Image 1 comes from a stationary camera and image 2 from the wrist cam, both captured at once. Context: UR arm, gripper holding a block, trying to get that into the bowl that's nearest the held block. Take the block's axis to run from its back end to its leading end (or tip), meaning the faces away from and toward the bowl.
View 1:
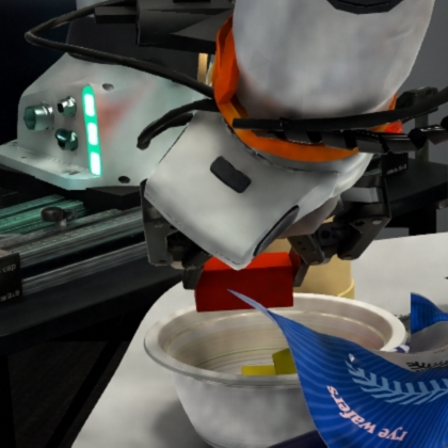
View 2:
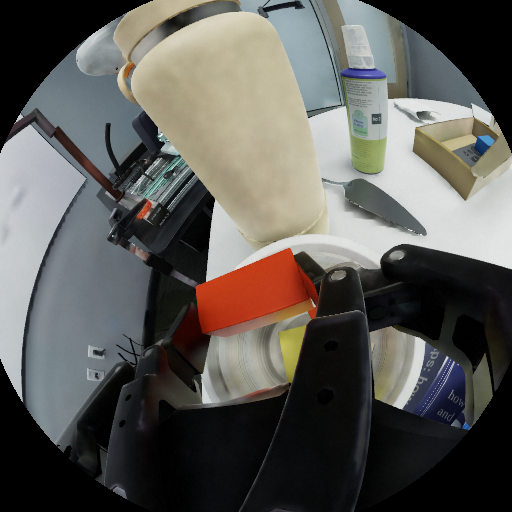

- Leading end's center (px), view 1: (243, 302)
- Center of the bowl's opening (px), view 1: (275, 333)
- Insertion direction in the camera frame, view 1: [0.04, 0.97, 0.25]
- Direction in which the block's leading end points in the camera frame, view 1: [0.03, 0.97, 0.26]
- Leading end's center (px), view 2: (261, 303)
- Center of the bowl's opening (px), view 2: (304, 344)
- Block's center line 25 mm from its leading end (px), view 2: (245, 292)
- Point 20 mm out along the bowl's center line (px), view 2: (298, 344)
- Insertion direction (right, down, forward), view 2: [0.37, 0.45, 0.81]
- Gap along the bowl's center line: 10.2 mm
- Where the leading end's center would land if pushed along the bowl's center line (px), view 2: (267, 307)
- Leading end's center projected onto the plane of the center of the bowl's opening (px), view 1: (244, 318)
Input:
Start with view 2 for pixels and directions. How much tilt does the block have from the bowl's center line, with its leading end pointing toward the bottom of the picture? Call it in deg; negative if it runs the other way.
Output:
0
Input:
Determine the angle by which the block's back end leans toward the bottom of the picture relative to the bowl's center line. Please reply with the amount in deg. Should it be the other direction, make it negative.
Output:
0
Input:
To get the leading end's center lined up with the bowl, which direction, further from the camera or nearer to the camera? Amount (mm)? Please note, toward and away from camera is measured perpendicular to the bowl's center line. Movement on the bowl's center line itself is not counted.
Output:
Nearer, 33.4 mm
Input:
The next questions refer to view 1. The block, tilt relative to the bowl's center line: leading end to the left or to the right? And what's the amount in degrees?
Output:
0°
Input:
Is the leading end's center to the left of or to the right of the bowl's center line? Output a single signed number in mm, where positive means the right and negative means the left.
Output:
-18.4
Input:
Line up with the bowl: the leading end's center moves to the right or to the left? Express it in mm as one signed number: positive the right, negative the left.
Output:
18.4
